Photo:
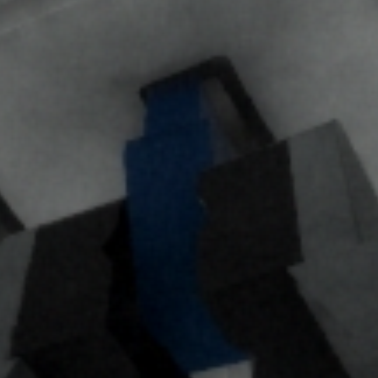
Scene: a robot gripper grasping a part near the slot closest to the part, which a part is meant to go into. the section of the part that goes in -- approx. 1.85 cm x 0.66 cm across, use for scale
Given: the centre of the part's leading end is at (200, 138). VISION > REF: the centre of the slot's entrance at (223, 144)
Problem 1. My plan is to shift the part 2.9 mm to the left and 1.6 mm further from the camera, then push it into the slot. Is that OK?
Not yet. That move goes the wrong way. Turn the part 6° anticlockwise, as seen from its back end. Shift the part 2.9 mm to the right and 1.6 mm further from the camera. Then push it straight in.

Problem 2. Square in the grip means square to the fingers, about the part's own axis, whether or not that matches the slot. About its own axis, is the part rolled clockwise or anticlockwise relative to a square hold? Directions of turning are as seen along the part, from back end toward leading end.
clockwise

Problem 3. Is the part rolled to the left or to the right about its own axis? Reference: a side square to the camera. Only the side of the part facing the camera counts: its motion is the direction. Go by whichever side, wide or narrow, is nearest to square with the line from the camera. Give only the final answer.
left

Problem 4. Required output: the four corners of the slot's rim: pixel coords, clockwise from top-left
(160, 96), (217, 75), (284, 189), (229, 208)

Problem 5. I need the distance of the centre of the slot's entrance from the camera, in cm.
11.1 cm

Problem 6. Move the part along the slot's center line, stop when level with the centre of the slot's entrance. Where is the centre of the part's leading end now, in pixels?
(200, 133)

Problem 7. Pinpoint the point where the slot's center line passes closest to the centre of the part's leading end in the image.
(223, 149)
